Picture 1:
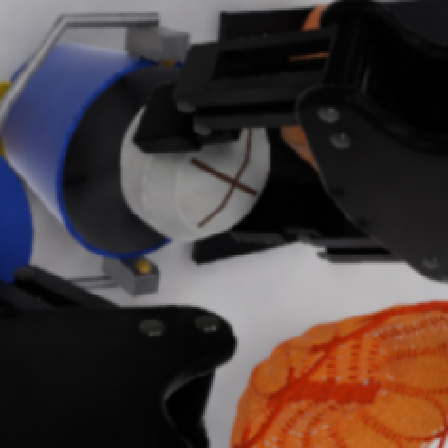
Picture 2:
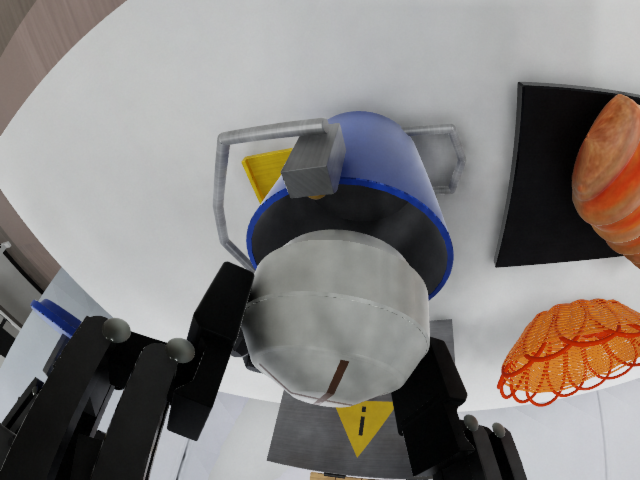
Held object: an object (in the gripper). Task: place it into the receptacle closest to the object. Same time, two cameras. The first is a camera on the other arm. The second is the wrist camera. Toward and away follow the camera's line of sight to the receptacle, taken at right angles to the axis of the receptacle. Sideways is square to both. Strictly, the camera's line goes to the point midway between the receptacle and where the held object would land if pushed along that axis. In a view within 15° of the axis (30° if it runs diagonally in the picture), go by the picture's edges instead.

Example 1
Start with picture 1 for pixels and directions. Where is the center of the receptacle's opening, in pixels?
(147, 162)

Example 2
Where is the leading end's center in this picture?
(169, 146)

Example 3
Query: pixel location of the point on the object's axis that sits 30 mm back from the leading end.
(226, 178)

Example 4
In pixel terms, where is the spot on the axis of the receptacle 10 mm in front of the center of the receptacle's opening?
(164, 171)

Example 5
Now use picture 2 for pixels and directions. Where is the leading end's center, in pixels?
(343, 276)

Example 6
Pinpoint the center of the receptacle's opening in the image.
(347, 267)

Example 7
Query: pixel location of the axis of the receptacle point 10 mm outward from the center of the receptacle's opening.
(343, 293)

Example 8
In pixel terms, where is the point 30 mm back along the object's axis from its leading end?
(325, 382)

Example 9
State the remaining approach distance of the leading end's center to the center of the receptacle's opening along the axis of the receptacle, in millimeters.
10 mm

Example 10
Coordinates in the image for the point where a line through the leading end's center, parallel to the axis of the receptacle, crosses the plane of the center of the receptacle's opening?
(347, 250)

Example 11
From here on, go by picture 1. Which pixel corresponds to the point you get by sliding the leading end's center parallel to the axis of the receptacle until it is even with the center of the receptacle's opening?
(153, 138)

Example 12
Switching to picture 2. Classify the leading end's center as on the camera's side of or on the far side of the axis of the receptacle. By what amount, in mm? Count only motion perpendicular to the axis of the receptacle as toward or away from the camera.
Camera's side, 8 mm

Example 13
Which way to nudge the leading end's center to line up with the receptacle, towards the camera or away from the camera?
Away

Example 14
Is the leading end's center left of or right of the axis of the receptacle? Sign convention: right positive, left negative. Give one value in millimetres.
-1

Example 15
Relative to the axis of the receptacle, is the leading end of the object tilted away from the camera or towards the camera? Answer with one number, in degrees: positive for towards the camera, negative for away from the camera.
1.3
